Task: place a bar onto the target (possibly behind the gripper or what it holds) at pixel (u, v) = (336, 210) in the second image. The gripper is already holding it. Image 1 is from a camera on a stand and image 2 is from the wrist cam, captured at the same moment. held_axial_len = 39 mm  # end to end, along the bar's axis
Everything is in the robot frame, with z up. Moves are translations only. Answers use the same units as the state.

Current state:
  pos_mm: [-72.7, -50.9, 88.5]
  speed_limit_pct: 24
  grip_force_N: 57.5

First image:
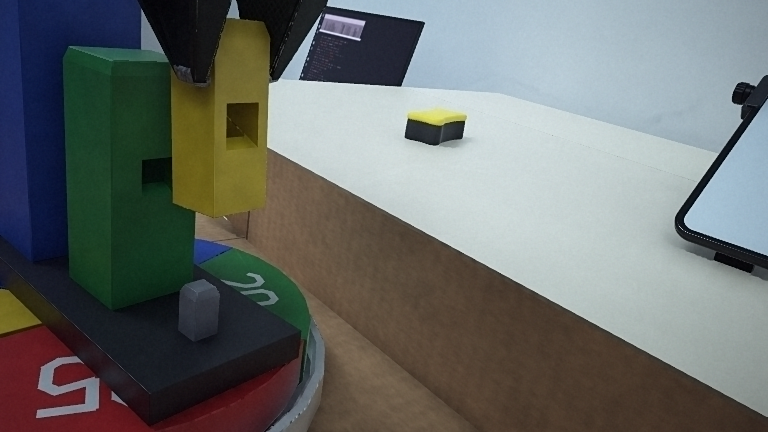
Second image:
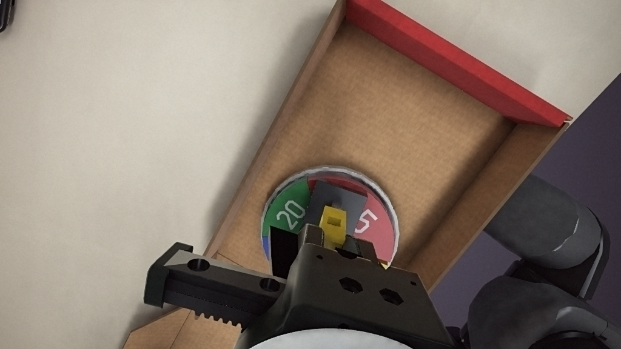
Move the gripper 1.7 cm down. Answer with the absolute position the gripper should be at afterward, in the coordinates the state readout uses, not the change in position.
[-72.7, -50.9, 71.5]
